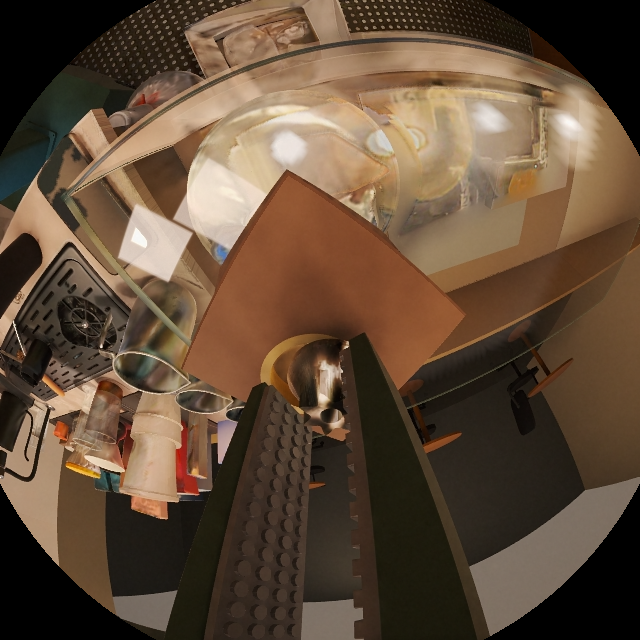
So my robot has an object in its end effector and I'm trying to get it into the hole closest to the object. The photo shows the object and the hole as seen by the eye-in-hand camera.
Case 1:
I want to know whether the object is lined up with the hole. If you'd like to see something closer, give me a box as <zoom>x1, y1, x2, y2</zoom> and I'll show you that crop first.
<zoom>210, 250, 420, 460</zoom>
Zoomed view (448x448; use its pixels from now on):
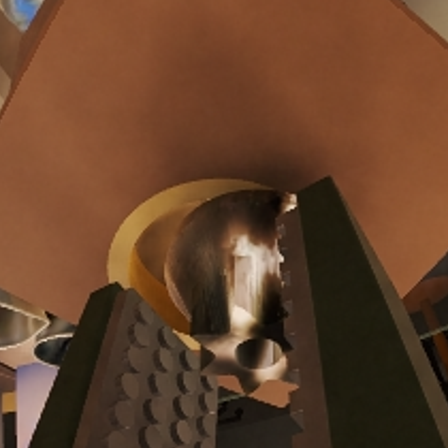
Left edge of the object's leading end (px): (168, 271)
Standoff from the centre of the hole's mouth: 4.2 mm
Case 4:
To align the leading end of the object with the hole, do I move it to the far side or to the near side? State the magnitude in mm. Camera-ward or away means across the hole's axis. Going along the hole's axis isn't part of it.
Far side, 4.4 mm
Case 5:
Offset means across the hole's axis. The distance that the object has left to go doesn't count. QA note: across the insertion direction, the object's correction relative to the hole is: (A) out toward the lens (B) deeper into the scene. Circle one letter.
B
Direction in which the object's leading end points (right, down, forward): [0.02, -0.43, 0.90]
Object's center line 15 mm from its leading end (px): (257, 337)
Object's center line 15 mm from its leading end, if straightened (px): (268, 336)
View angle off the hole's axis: 39.1°
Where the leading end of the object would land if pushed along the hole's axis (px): (253, 249)
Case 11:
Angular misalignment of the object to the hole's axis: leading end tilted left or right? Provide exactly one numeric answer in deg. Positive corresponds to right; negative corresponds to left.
5.5
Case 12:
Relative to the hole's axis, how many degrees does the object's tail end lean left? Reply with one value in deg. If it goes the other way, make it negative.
5.5
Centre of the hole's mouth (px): (218, 275)
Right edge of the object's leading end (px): (345, 258)
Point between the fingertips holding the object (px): (246, 319)
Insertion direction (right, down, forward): [-0.07, -0.43, 0.90]
